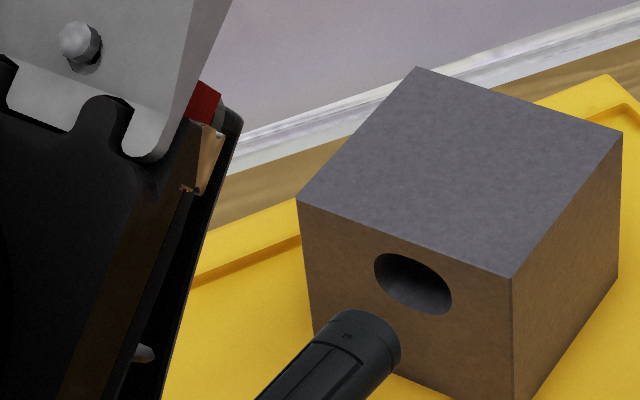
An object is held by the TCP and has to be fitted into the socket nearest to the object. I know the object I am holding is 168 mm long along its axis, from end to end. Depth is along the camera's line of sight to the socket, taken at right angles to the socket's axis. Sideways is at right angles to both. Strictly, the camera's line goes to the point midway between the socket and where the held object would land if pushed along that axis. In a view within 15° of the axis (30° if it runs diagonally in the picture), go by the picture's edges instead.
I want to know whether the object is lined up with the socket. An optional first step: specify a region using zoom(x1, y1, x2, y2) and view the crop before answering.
zoom(270, 150, 520, 400)
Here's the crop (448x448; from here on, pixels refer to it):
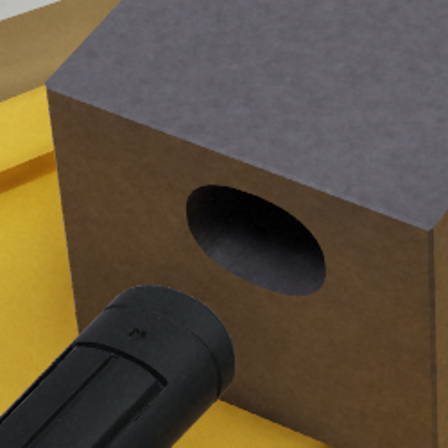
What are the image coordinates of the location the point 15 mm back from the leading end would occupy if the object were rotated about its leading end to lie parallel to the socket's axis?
(118, 409)
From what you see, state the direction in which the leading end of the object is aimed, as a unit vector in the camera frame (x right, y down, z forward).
[0.54, -0.48, 0.69]
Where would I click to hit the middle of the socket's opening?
(255, 240)
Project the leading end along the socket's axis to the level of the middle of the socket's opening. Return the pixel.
(269, 225)
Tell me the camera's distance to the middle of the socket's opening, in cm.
40.9 cm
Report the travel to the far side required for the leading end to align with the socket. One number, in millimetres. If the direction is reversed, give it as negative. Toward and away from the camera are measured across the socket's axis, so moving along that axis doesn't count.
5
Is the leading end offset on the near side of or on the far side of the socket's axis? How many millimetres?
Near side, 5 mm
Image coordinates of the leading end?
(182, 331)
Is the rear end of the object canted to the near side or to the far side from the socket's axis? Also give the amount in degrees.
Near side, 8 degrees
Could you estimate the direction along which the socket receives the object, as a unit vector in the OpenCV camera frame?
[0.54, -0.60, 0.59]
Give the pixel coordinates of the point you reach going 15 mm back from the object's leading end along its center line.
(119, 396)
